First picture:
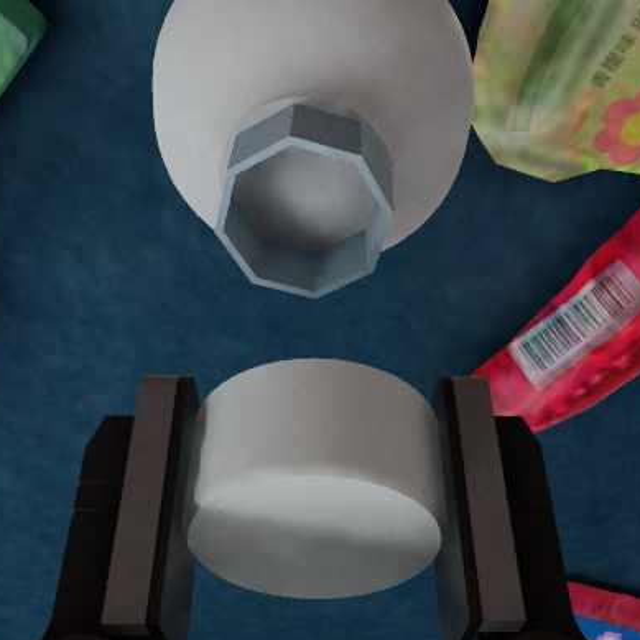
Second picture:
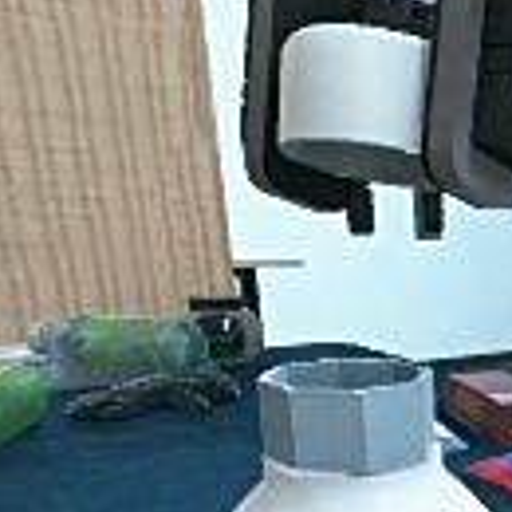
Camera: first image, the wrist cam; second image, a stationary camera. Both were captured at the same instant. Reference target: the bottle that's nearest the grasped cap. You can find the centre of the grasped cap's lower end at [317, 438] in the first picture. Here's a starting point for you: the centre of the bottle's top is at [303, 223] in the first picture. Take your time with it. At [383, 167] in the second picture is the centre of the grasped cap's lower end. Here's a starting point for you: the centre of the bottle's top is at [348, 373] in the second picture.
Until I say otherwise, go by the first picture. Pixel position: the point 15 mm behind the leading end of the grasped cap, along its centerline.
[315, 527]

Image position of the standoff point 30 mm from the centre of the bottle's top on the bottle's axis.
[293, 327]

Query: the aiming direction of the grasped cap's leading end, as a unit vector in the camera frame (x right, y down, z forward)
[0.00, -0.78, 0.63]

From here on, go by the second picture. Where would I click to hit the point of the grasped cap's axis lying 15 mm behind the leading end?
[388, 80]

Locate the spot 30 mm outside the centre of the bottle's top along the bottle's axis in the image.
[334, 195]

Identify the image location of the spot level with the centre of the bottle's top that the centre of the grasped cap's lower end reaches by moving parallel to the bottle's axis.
[394, 358]

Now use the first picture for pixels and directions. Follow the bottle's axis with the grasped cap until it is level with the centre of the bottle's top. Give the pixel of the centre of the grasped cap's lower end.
[323, 303]

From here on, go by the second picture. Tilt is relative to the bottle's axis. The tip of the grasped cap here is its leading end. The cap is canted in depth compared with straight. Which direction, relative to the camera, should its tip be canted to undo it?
Away from the camera

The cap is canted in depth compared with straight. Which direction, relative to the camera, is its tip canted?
Toward the camera

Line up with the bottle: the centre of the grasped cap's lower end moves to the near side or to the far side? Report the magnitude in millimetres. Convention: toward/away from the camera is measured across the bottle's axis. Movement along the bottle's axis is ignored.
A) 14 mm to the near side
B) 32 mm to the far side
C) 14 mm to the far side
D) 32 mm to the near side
A

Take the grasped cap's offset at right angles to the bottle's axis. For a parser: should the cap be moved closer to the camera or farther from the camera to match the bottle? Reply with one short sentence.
It should be moved closer to the camera.

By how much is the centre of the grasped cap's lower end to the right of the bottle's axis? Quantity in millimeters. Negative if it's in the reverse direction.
+9

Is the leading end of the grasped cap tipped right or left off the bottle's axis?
Left

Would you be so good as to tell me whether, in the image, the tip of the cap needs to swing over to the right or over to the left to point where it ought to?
It needs to swing 7° over to the right.

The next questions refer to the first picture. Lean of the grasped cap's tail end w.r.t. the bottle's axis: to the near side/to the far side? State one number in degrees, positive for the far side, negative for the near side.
+11

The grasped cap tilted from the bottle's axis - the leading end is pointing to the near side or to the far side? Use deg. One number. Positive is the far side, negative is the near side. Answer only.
-11
